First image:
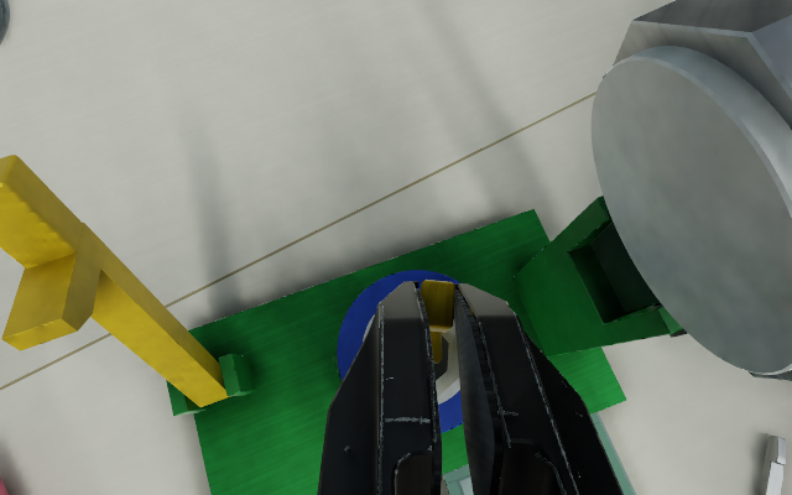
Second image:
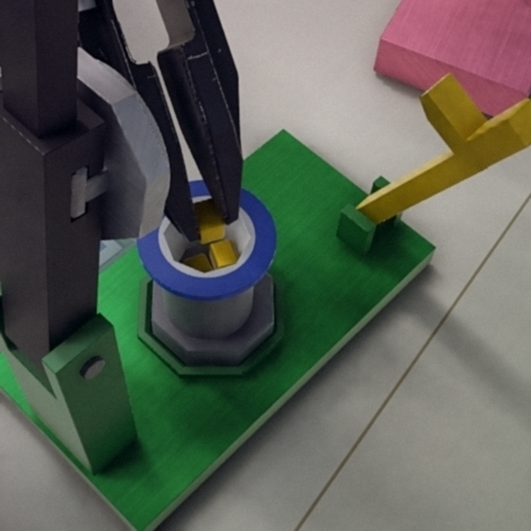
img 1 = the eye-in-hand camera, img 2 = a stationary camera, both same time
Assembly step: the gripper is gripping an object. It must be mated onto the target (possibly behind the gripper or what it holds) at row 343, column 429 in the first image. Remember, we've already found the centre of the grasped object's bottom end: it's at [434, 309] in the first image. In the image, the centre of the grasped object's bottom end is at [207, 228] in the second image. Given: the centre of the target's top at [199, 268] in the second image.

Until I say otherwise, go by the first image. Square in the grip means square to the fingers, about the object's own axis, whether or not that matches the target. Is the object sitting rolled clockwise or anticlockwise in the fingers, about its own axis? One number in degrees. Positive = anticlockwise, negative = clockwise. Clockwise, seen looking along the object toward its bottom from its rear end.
-7

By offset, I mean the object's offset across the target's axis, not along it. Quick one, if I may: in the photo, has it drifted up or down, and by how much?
Up, 5.6 mm

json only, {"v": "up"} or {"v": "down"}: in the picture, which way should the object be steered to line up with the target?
{"v": "down"}

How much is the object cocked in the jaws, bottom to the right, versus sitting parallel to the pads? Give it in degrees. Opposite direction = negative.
0
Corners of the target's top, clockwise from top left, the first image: [415, 325], [441, 325], [442, 362], [416, 362]
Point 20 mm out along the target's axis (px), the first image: [433, 337]
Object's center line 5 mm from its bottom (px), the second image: [206, 219]
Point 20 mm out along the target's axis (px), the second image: [198, 235]
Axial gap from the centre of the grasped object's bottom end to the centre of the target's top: 31.9 mm
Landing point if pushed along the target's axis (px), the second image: [208, 280]
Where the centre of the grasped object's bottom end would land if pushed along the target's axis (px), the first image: [427, 325]

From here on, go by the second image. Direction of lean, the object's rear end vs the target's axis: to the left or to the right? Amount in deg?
0°
